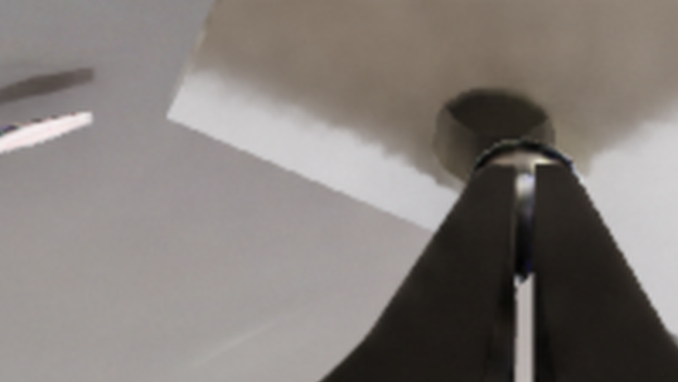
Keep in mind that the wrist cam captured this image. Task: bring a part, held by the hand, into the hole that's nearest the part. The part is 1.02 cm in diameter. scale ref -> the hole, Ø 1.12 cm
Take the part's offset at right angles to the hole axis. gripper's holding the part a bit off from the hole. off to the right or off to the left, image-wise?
to the right

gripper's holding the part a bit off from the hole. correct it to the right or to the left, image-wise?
to the left

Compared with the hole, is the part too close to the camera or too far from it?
Too far
